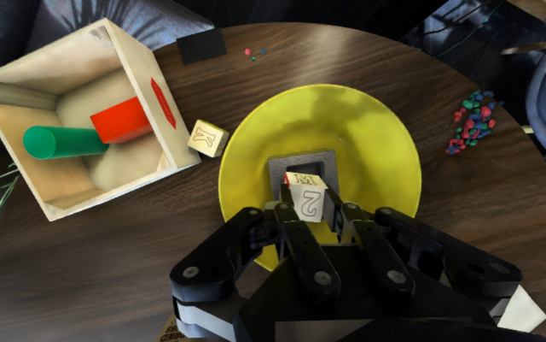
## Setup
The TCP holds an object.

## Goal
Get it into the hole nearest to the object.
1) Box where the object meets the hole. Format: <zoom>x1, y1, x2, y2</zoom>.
<zoom>240, 120, 350, 230</zoom>
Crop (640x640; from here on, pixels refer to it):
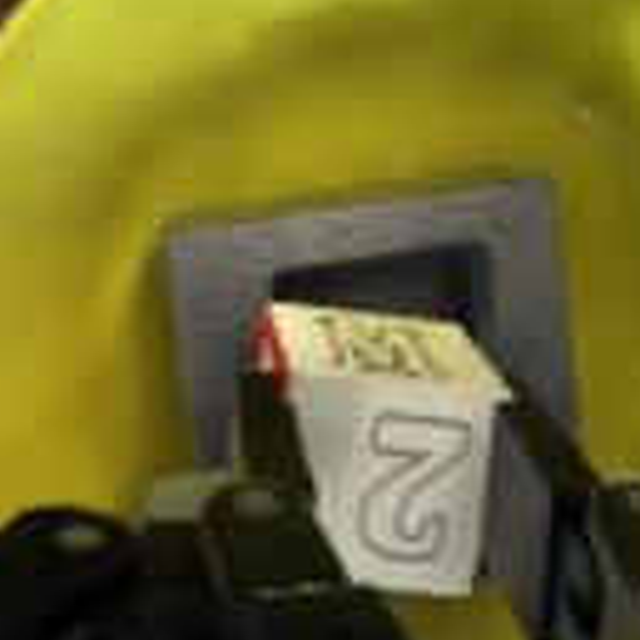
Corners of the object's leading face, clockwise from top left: (263, 299), (464, 324), (427, 498), (234, 476)
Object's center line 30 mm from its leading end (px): (384, 483)
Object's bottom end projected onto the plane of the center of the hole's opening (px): (336, 380)
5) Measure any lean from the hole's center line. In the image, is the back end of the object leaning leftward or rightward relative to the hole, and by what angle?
Rightward, 2.6°
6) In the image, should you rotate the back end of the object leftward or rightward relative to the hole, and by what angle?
Leftward, 2.6°
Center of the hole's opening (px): (390, 358)
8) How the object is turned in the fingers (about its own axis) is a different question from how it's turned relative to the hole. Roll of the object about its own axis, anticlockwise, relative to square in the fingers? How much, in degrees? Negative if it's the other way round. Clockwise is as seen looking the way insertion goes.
-7.0
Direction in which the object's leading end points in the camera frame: [-0.04, -0.28, 0.96]
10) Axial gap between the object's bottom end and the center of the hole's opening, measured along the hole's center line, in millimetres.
Unclear when looking along the axis: probably 0 to 20 mm. A look from the side would help.
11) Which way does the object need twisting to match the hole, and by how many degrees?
Counterclockwise, 16.5°
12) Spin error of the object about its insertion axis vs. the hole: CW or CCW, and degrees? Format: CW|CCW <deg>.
CW 16.5
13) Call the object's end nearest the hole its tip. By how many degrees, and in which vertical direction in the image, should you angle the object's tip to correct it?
7.7° down
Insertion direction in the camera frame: [0.01, -0.15, 0.99]
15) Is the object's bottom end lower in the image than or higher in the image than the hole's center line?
Lower
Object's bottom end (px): (347, 401)
